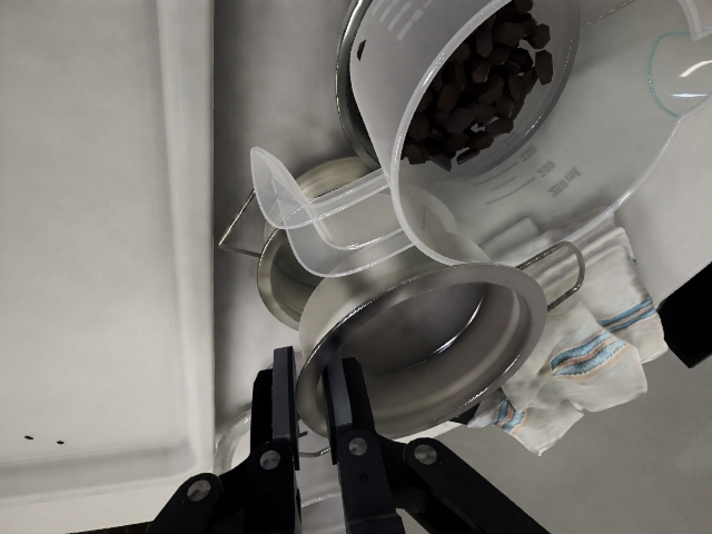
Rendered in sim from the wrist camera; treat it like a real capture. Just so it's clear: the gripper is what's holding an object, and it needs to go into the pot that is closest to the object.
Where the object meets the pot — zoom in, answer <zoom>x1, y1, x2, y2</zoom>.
<zoom>100, 30, 520, 450</zoom>
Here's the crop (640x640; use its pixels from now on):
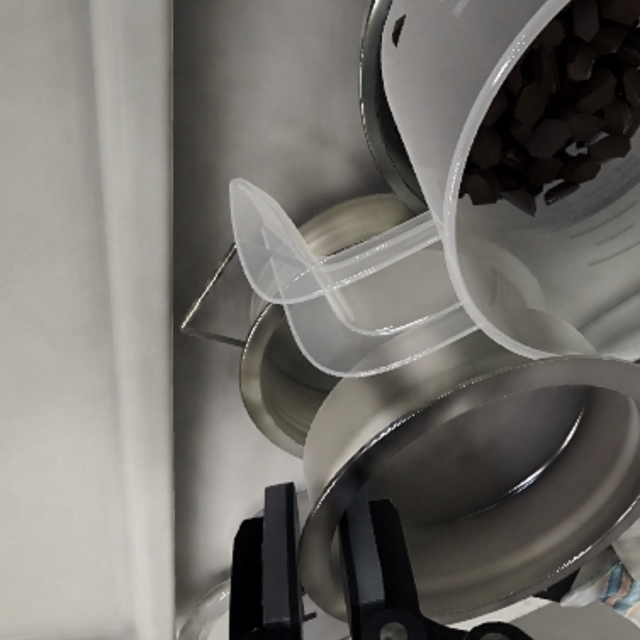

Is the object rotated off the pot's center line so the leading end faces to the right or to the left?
left

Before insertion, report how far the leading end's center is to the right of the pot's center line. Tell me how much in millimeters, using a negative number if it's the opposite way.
8

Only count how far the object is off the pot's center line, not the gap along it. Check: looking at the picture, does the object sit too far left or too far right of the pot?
Too far right

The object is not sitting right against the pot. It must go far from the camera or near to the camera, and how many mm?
Far from the camera, by 2 mm.

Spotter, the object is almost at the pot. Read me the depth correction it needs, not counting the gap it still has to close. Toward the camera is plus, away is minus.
-2 mm

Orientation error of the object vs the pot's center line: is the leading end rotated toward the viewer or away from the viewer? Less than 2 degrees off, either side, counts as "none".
none
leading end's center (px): (453, 430)
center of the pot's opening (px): (401, 370)
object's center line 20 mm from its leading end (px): (483, 485)
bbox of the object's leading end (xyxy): [302, 302, 591, 527]
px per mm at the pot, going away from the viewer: 2.2
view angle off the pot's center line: 46 degrees
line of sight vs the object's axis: 52 degrees
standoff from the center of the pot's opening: 30 mm
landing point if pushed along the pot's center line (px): (423, 356)
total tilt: 5 degrees
